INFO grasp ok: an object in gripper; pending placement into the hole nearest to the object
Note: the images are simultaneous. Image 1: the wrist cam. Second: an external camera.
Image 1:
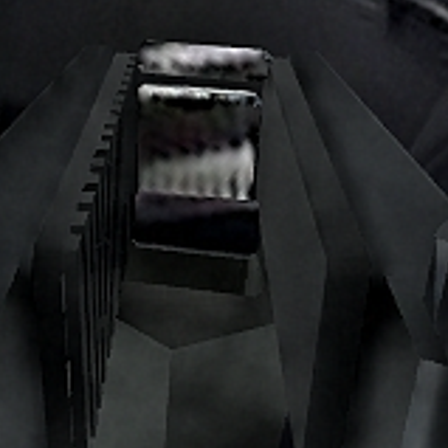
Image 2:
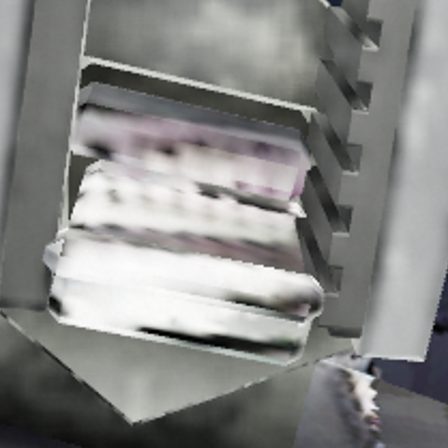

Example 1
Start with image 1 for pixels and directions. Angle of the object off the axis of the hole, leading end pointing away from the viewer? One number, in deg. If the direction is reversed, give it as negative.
-17
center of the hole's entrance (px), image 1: [189, 256]
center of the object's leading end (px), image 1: [191, 244]
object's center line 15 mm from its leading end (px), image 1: [200, 144]
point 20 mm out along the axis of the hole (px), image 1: [199, 137]
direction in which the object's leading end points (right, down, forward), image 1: [-0.08, 0.89, 0.45]
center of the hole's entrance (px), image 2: [191, 175]
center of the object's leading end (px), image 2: [190, 171]
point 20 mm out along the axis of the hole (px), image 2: [196, 184]
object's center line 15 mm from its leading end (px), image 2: [183, 235]
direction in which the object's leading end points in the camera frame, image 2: [-0.21, -0.29, 0.93]
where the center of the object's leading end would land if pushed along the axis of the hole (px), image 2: [190, 170]
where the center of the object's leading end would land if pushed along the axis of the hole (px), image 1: [190, 257]
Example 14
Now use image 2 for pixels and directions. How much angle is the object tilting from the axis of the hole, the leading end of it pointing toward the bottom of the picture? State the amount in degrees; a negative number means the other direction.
-16
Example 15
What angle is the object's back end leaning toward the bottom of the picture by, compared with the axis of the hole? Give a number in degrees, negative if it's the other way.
16
